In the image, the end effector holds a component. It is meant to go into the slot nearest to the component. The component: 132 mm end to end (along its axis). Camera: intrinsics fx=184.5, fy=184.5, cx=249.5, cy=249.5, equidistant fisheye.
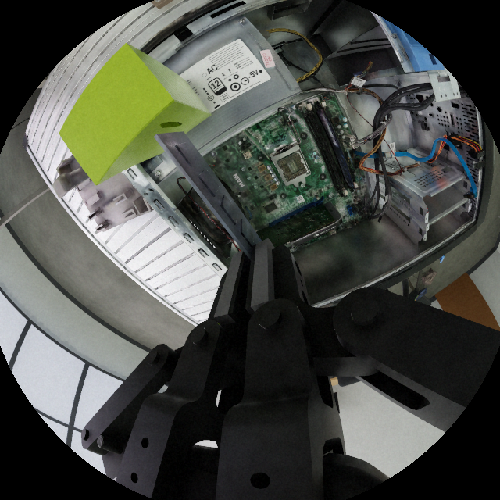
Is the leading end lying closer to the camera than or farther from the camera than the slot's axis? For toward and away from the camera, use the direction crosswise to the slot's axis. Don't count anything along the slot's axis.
closer
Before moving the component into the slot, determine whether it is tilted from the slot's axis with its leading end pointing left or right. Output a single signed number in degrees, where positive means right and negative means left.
+1
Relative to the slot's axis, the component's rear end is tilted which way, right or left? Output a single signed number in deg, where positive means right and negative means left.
-1
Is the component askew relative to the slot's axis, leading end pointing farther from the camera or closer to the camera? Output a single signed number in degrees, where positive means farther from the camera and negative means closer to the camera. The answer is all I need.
0
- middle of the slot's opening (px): (172, 124)
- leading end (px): (171, 133)
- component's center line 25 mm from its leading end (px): (208, 183)
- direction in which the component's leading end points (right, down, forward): [-0.51, -0.67, -0.54]
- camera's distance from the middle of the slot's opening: 10.0 cm
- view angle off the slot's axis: 77°
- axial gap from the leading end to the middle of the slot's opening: 8.4 mm
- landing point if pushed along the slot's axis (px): (159, 117)
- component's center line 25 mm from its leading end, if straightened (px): (209, 183)
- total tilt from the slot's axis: 1°
